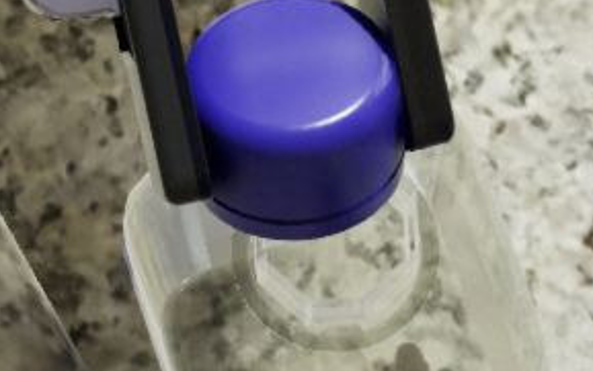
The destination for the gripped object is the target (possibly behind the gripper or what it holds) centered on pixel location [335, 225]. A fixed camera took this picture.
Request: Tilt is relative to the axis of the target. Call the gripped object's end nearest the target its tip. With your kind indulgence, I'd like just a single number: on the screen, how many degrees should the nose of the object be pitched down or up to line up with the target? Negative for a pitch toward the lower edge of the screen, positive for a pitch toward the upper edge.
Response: +29.4°
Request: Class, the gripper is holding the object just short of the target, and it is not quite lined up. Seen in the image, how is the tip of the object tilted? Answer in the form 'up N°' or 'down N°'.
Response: down 29.4°
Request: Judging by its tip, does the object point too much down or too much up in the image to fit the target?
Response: down
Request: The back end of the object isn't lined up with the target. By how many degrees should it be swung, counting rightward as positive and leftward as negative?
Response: +2.8°
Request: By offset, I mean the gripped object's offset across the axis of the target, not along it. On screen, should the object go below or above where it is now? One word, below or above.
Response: below
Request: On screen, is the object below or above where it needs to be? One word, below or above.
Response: above
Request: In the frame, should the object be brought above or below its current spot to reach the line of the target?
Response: Below
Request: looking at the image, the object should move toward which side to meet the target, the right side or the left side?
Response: the right side
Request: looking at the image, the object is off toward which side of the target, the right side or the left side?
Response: the left side
